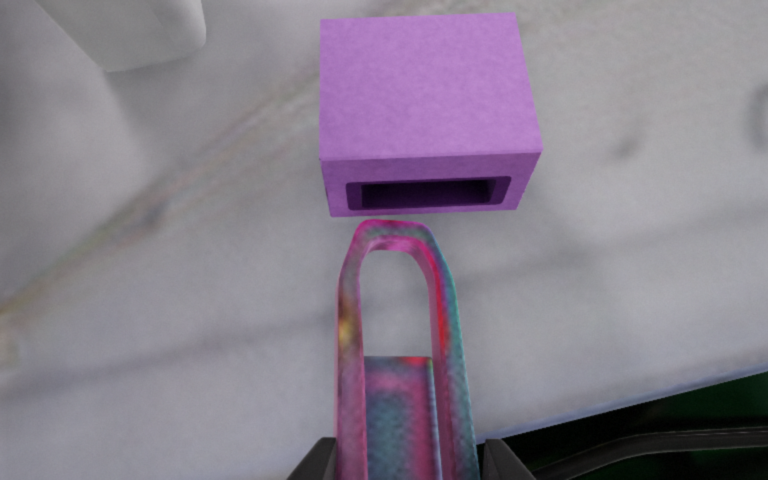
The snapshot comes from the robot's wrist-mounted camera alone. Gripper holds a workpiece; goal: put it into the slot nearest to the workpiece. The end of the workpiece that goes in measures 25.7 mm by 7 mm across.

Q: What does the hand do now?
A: Roll the workpiece 13° counterclockwise, as seen from its back end. Shift the workpiece 8.5 mm right and 11.6 mm toward the camera. Then push it straight in.
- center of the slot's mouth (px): [427, 194]
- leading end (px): [391, 226]
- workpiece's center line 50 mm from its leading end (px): [405, 456]
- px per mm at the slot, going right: 4.7
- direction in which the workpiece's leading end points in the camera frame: [-0.05, -0.90, 0.43]
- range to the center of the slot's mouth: 11.7 cm
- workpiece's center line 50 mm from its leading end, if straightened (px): [404, 455]
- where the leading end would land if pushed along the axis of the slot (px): [391, 222]
